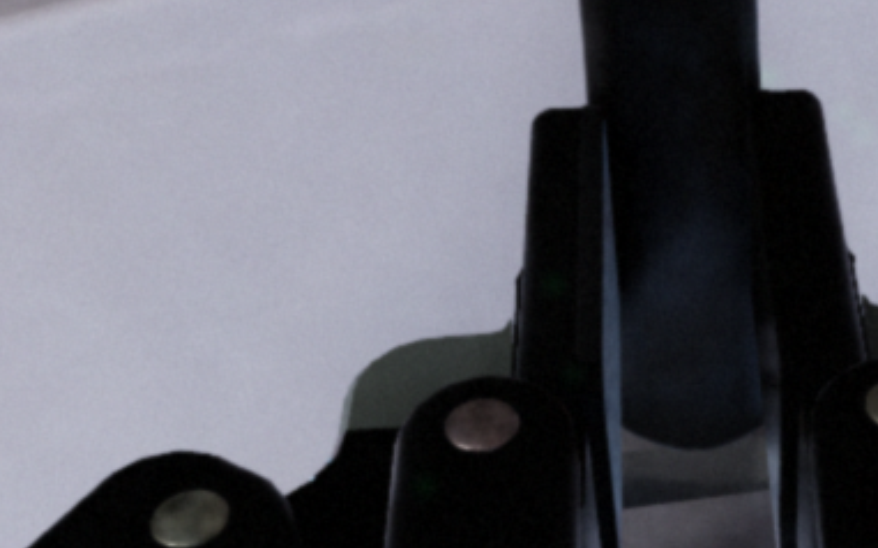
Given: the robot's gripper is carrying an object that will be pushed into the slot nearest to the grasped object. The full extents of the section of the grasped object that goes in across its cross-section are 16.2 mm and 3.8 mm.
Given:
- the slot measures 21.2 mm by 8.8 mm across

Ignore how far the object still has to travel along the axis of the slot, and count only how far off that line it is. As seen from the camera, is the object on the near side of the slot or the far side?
far
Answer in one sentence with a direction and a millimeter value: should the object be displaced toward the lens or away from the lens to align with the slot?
It should be displaced 1.6 mm toward the lens.
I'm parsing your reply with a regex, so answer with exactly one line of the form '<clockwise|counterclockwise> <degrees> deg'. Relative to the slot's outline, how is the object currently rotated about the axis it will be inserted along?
clockwise 11 deg
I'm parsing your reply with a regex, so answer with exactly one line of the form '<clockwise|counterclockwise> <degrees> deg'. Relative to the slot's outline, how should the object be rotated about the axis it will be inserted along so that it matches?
counterclockwise 11 deg
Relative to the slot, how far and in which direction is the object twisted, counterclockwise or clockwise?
It's twisted 11° clockwise.
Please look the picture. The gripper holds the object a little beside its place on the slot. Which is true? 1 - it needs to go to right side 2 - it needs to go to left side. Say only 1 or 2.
2
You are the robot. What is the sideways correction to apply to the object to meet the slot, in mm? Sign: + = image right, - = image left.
-1.5 mm
